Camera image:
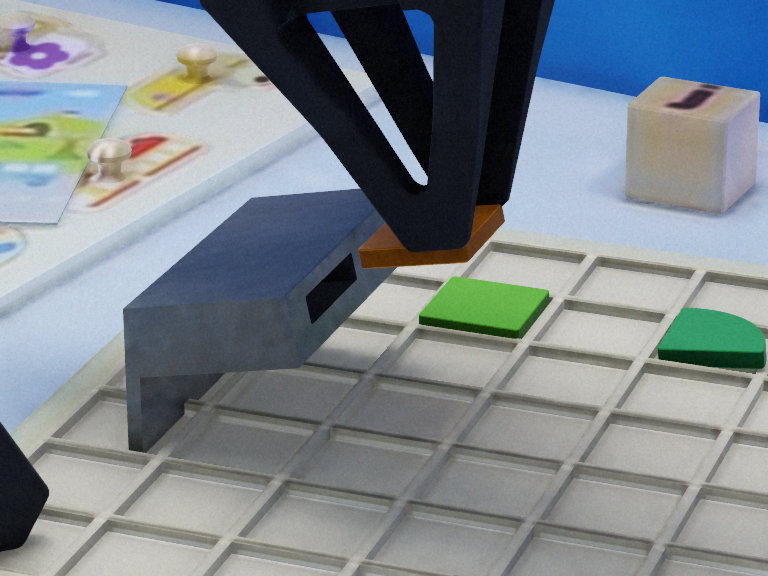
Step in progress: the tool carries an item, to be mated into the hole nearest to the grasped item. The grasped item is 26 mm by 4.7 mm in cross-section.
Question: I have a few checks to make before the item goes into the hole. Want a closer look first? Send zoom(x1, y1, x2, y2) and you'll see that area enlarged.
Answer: zoom(240, 130, 510, 400)
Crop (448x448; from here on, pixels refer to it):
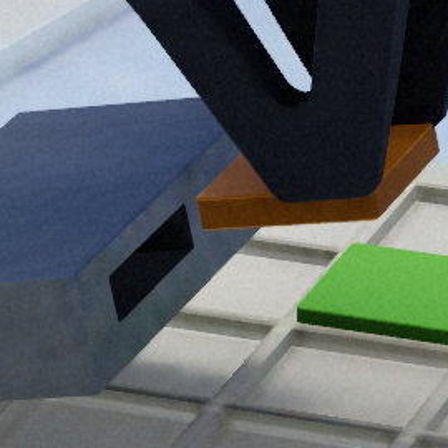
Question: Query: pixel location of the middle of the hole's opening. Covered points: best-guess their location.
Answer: (152, 261)
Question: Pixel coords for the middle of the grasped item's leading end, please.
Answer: (231, 180)
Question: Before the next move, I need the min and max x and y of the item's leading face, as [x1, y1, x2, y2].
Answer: [193, 130, 268, 231]
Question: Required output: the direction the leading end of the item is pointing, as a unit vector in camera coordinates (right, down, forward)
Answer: [-0.91, 0.05, 0.41]
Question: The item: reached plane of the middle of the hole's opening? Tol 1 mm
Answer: no
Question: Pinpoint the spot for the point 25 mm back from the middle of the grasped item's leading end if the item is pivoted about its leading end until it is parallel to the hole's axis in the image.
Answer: (401, 167)
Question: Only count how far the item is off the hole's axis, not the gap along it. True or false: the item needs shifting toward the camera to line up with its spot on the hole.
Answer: True
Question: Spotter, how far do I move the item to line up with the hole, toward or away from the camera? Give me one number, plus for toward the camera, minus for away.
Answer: +10.0 mm
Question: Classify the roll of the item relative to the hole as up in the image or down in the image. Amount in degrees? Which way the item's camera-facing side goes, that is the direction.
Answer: down, 1 deg
